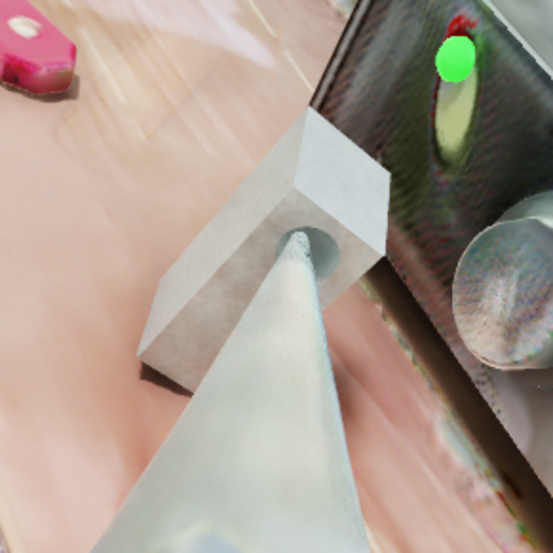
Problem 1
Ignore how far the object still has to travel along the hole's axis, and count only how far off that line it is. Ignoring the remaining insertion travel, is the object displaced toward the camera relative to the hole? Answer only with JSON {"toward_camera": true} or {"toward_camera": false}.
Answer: {"toward_camera": true}
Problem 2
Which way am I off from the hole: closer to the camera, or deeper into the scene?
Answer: Closer to the camera.
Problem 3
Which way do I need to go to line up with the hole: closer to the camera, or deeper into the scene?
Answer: Deeper into the scene.
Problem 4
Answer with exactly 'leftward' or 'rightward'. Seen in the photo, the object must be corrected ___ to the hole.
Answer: rightward
